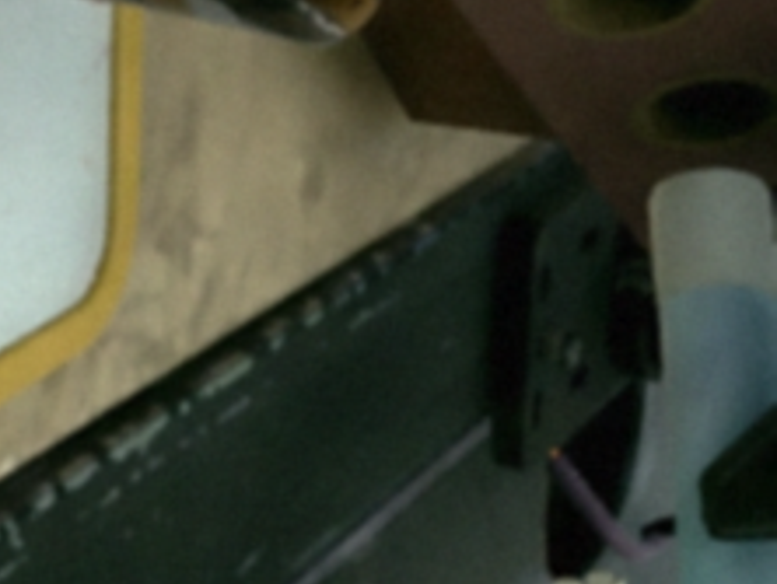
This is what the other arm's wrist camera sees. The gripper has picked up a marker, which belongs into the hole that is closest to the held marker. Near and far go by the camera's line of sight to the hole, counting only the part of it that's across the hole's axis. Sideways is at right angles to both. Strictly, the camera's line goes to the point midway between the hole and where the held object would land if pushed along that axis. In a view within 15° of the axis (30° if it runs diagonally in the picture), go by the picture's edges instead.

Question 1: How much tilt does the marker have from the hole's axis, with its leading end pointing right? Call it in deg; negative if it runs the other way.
4
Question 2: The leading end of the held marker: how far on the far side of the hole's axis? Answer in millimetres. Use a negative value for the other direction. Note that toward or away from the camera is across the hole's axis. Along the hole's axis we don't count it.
-1.8
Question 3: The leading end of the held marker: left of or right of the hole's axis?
left
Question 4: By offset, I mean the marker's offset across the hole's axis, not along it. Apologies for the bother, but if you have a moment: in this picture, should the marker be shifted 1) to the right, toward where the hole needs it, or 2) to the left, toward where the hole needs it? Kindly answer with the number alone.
1
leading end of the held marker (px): x=708, y=191
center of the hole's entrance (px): x=709, y=111
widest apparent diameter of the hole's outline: 135 px
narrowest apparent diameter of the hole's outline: 61 px
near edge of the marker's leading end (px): x=703, y=165
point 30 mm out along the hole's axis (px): x=732, y=245
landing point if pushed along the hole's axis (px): x=694, y=109
